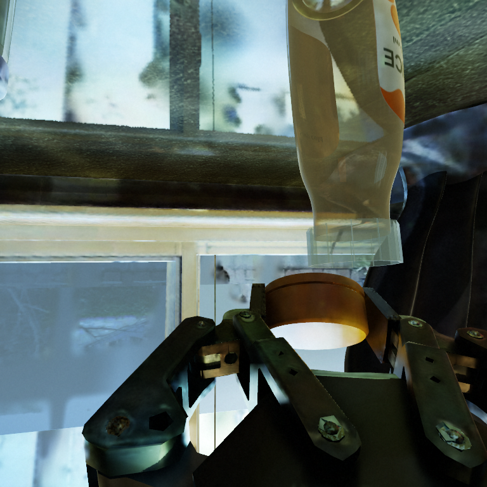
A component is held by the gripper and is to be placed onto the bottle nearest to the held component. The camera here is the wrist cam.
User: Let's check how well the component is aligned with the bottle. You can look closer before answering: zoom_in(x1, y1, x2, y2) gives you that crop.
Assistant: zoom_in(197, 197, 487, 487)
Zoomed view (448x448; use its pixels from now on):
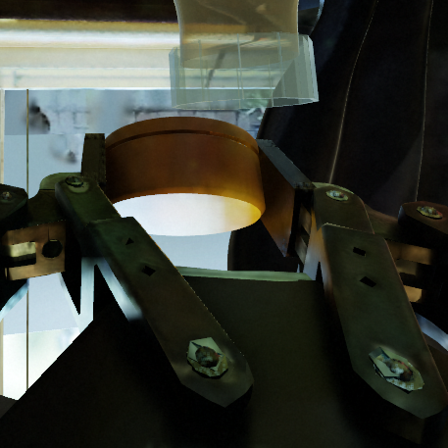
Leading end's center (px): [175, 150]
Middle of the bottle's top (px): [241, 104]
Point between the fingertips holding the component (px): [172, 156]
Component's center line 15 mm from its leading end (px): [178, 191]
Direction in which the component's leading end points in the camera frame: [0.06, -0.83, 0.55]
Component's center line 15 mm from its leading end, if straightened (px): [178, 193]
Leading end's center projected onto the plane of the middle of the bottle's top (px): [173, 107]
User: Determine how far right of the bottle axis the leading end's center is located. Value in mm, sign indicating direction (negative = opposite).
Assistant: -23
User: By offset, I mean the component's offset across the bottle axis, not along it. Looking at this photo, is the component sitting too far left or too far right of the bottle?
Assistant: It's sitting too far left.
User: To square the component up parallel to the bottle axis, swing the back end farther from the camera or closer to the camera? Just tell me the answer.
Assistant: Farther
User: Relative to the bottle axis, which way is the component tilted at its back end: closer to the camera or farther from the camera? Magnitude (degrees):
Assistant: 25° closer
